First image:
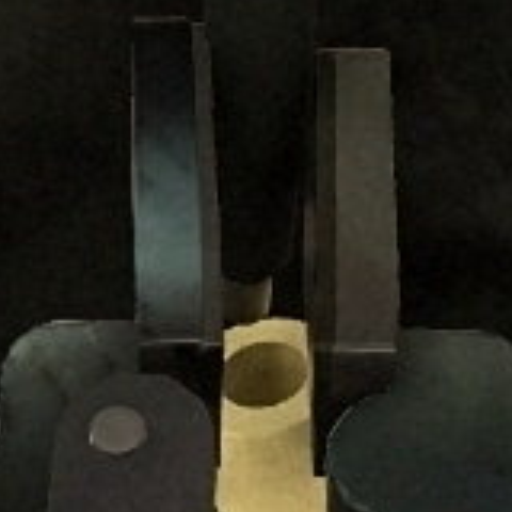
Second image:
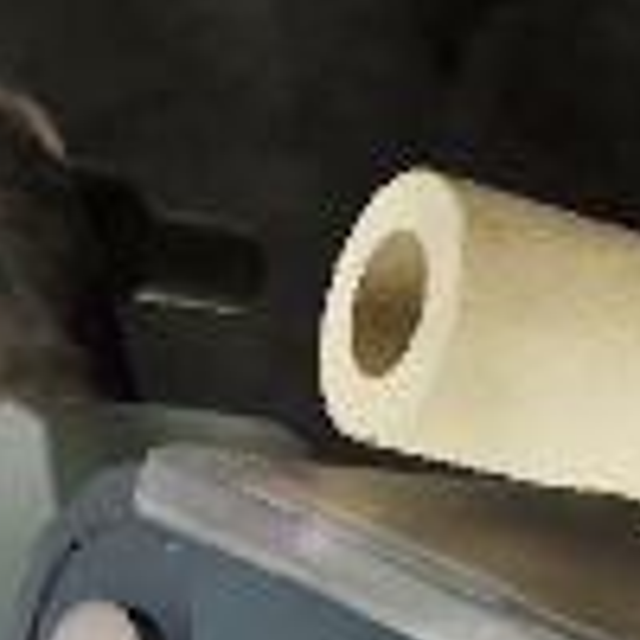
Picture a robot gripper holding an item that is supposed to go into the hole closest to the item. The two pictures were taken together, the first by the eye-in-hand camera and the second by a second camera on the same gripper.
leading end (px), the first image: (243,302)
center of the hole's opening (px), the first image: (262,374)
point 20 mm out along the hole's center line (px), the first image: (231,247)
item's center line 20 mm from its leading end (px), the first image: (248,207)
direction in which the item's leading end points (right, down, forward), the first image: [-0.10, 0.51, 0.85]
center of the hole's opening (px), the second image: (387,303)
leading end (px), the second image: (235,268)
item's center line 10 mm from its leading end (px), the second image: (128,249)
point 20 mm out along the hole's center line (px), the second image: (132,234)
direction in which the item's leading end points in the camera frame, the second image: [0.76, 0.15, 0.63]
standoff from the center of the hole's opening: 12.3 mm
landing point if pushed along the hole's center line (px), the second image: (388,309)
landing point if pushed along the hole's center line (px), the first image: (262,377)

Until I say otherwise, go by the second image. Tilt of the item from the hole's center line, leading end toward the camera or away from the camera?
away

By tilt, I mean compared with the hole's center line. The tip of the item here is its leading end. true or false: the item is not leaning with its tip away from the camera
false

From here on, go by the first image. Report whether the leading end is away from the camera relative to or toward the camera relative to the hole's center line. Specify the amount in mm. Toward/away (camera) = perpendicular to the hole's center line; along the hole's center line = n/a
0.6 mm toward

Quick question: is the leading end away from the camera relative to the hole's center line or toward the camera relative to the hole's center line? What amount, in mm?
0.6 mm toward
